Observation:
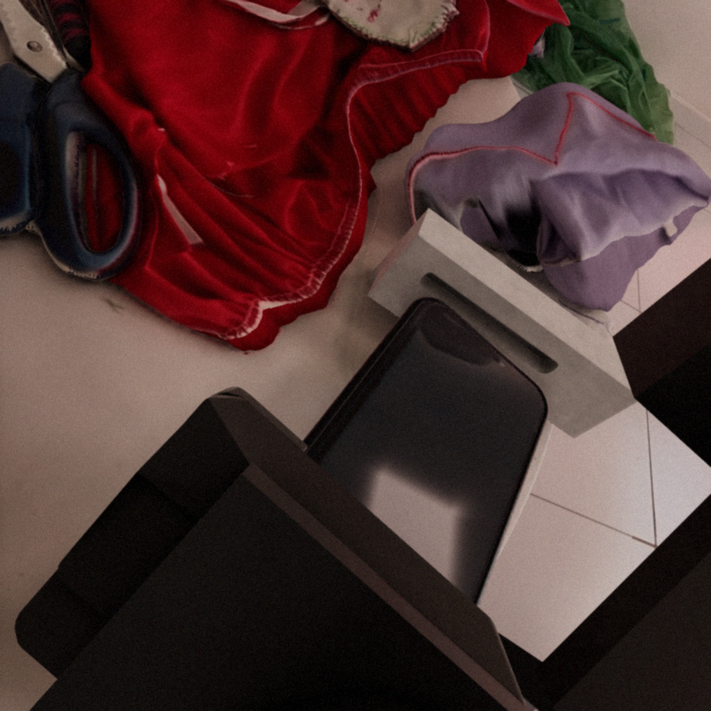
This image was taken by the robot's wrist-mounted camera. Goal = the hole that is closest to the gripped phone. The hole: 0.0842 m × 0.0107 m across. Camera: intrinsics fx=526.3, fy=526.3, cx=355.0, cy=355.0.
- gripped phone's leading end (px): (487, 345)
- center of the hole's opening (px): (489, 325)
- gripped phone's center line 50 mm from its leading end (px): (449, 413)
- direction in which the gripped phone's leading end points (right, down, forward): [0.48, -0.58, 0.66]
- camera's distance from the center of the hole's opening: 27.3 cm
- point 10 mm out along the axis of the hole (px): (487, 337)
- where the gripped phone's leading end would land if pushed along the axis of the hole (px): (489, 327)

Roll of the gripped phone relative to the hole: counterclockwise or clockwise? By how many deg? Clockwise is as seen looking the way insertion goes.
0°

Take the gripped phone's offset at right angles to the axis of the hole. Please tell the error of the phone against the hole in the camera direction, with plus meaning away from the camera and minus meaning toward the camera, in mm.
+2 mm

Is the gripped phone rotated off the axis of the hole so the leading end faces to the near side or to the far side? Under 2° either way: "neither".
neither
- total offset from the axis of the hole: 2 mm
